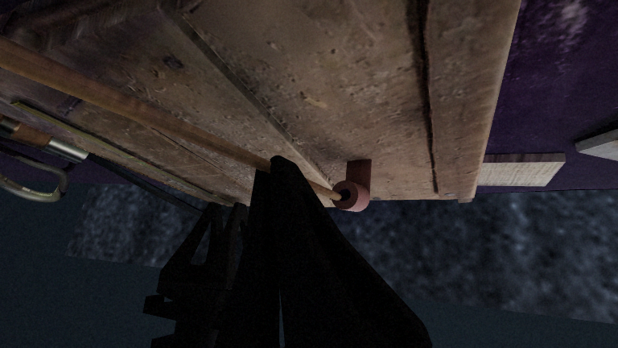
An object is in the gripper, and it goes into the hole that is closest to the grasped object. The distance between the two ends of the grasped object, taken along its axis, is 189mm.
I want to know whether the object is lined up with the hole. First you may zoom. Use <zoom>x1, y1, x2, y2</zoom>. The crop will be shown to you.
<zoom>280, 150, 380, 250</zoom>
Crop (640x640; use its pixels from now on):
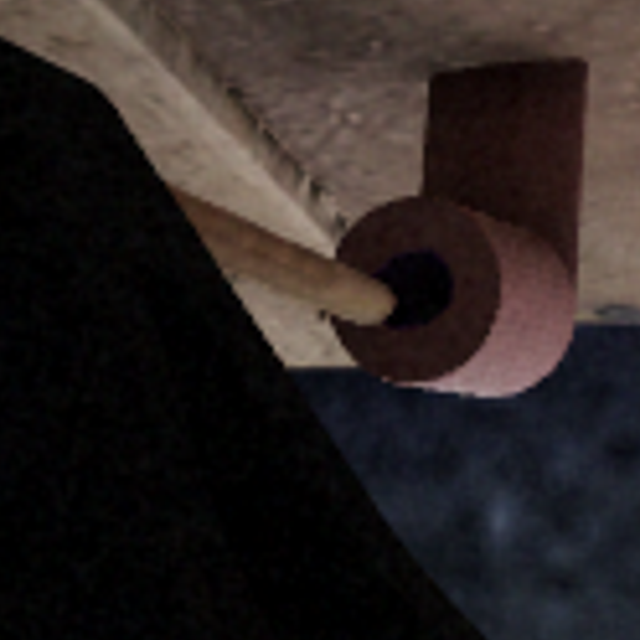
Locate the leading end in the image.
(372, 304)
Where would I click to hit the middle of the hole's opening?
(411, 289)
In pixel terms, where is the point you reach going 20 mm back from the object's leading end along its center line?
(278, 263)
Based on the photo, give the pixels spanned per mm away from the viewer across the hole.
10.8
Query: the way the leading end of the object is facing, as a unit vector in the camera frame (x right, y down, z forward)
[0.43, 0.22, 0.87]
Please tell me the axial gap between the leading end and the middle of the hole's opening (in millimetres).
5.9
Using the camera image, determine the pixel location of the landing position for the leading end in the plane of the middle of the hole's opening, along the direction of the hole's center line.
(398, 310)
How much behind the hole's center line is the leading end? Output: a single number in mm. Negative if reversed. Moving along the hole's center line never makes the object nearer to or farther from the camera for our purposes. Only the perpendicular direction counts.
0.8
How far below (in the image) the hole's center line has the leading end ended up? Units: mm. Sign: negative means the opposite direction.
2.0
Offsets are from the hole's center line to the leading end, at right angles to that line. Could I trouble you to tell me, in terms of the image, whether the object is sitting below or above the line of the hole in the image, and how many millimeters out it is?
Below, 2.0 mm
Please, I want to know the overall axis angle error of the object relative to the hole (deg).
4
